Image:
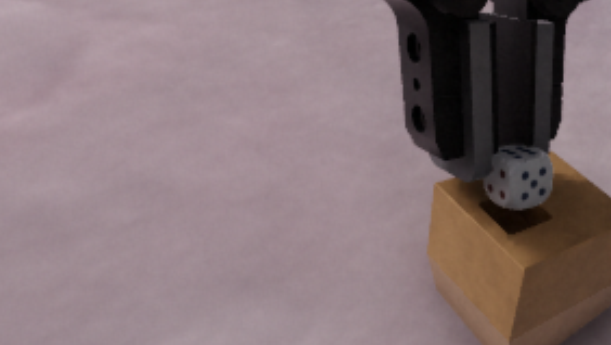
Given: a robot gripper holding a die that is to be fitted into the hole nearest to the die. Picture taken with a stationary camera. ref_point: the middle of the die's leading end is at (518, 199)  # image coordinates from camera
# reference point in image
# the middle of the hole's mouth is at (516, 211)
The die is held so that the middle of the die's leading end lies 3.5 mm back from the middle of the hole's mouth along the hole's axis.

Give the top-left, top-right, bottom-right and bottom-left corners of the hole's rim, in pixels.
(476, 203), (521, 189), (554, 218), (510, 235)
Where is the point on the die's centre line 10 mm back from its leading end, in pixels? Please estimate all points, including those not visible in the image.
(518, 161)
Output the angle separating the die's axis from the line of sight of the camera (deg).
66.8°
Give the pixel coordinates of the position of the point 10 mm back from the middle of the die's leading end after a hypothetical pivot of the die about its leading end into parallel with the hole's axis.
(524, 166)
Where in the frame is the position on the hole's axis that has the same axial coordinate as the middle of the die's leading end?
(518, 200)
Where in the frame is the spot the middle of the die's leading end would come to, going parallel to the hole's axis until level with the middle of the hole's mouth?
(515, 210)
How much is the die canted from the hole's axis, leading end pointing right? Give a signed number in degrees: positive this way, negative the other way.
9.2
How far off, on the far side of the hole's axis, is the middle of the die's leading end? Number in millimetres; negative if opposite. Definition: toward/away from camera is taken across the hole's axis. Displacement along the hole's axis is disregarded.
0.2
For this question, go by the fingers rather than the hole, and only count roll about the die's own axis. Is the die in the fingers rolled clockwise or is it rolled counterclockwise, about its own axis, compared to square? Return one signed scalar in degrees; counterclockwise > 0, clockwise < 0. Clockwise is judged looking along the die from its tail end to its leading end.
-0.5
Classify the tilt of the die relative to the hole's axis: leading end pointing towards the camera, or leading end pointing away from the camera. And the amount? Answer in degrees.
Towards, 12.7°
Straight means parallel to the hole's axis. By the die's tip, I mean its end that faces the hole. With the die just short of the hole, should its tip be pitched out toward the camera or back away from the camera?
Back away from the camera
